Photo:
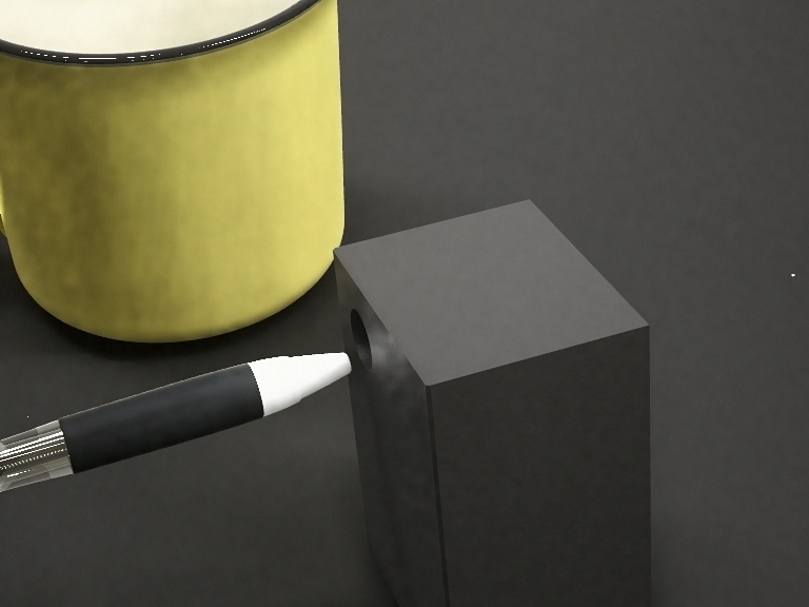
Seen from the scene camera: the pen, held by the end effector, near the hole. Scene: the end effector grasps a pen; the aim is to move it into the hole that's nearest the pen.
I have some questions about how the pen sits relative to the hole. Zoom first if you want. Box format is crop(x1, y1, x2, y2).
crop(170, 230, 420, 480)
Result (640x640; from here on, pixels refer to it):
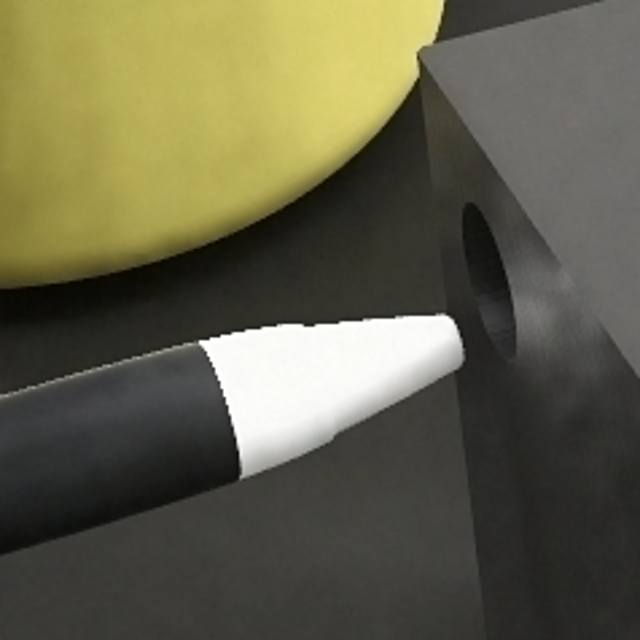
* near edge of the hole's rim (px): (507, 276)
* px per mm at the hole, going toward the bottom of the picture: 13.8
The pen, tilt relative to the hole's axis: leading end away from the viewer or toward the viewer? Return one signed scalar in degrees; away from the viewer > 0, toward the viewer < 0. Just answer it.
-0.2
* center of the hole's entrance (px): (489, 282)
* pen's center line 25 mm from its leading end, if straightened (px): (127, 428)
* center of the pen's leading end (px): (456, 339)
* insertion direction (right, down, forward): [0.94, -0.24, 0.25]
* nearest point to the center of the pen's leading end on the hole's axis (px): (451, 292)
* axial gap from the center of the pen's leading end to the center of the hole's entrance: 3 mm
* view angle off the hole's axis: 77.3°
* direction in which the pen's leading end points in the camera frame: [0.93, -0.27, 0.25]
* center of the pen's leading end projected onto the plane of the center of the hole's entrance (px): (493, 329)
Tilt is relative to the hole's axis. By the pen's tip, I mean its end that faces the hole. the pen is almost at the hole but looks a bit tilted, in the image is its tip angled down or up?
its tip is angled up.
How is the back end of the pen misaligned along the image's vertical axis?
Tilted down
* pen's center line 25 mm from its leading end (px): (129, 437)
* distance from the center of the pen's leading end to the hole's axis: 4 mm
